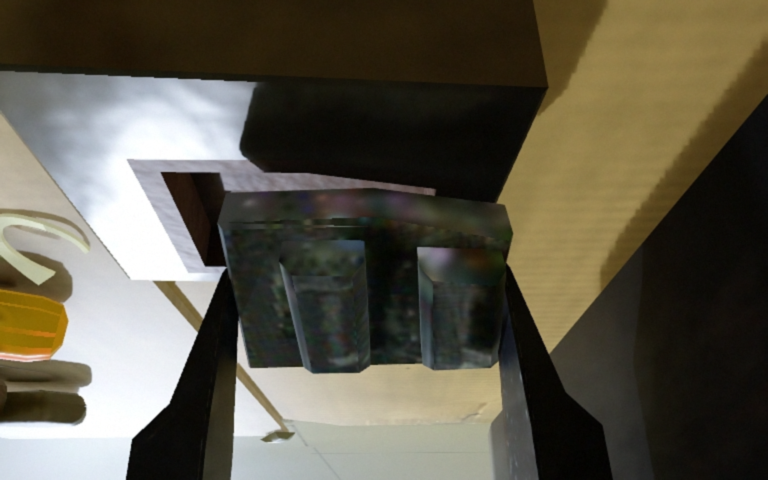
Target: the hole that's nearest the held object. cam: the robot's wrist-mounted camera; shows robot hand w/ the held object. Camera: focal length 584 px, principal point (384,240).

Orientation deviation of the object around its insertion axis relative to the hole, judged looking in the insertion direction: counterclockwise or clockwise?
counterclockwise
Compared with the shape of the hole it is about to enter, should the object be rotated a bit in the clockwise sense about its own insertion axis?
Yes
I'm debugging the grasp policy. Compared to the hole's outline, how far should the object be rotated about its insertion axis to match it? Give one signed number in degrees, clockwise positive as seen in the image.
2°
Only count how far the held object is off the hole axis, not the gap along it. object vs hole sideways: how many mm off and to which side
13.7 mm, right
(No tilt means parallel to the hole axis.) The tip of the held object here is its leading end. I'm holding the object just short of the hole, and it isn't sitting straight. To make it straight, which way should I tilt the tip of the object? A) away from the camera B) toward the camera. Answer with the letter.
B
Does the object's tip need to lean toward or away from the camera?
It needs to lean toward the camera.
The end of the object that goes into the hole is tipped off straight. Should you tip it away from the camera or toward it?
toward
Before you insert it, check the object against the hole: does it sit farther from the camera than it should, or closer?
Closer
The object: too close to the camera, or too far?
Too close
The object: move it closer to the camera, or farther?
Farther
